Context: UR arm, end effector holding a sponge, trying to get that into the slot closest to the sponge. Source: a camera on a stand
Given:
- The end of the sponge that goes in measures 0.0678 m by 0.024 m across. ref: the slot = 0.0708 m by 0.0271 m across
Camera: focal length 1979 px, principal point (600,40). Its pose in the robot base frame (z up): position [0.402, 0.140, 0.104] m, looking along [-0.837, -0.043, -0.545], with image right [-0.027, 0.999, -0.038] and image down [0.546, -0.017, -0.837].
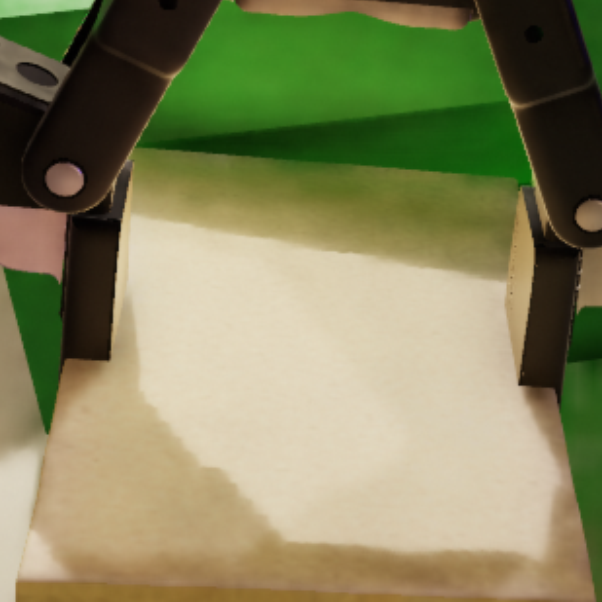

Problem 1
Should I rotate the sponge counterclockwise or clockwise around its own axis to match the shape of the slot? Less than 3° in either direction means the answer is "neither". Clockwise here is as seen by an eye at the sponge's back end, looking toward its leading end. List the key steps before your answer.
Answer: Across its leading end, its midline runs from (113,206) to (508,234)
Matched to the slot, that would run from (115,241) to (509,199)
So it's rolled about 12° clockwise
=> Counterclockwise

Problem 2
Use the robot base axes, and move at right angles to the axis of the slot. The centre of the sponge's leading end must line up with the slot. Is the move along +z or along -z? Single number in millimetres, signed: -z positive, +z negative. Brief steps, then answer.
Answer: Move right ≈ 4.5 mm, along [-0.18, 0.98, -0.06]
Move farther from the camera ≈ 0.1 mm, along [0.01, -0.06, -1.00]
z: 4.5 × -0.06 + 0.1 × -1.0 = -0.4 mm
=> 0.4

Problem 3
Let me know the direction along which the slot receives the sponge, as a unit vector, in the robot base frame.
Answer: [-0.98, -0.18, 0.00]

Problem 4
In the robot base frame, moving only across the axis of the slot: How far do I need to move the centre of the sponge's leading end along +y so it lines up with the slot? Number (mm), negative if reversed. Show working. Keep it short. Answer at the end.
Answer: Move right ≈ 4.5 mm, along [-0.18, 0.98, -0.06]
Move farther from the camera ≈ 0.1 mm, along [0.01, -0.06, -1.00]
y: 4.5 × 0.98 + 0.1 × -0.06 = 4.4 mm
=> 4.4

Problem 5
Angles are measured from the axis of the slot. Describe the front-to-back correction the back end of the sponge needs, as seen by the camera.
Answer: Leaning away from the camera

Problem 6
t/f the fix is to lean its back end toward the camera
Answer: false

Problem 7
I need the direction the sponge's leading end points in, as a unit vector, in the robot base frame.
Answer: [-0.98, -0.15, -0.15]

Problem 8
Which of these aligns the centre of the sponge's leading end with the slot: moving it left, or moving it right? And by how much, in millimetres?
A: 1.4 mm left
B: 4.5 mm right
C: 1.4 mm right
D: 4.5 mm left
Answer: B

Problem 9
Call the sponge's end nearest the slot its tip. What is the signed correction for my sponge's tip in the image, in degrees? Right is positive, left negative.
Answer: -2°

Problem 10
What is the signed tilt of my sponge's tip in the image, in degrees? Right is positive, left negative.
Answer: 2°

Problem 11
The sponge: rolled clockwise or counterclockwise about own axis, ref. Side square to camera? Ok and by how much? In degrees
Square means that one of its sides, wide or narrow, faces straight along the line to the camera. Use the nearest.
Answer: Clockwise, 4°
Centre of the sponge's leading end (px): (314,220)
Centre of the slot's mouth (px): (338,183)
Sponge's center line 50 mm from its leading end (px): (309,384)
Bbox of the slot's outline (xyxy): [122, 97, 540, 268]
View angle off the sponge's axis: 29°
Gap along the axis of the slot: 10.3 mm
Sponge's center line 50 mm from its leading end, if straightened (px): (325,422)
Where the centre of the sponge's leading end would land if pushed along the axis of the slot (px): (312,185)
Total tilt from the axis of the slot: 9°
